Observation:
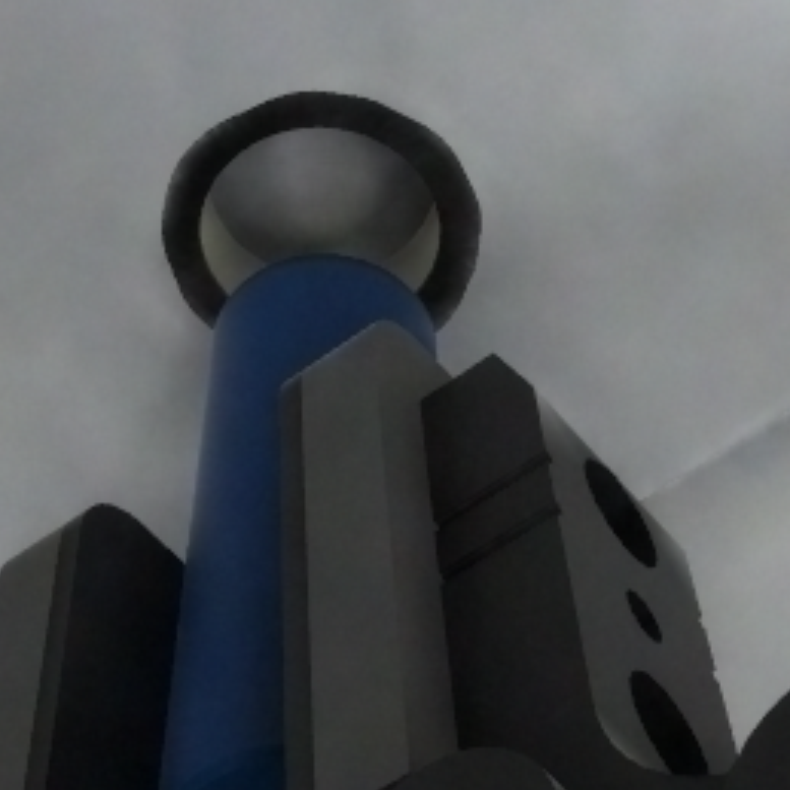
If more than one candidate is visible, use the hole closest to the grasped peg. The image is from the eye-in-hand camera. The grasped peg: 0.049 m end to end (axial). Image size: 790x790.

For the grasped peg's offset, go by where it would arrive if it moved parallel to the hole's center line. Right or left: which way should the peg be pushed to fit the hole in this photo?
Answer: It should be pushed to the left.

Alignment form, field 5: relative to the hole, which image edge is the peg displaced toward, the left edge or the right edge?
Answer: Right edge

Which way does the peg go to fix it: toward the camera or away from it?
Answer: Toward the camera, 4.9 mm.
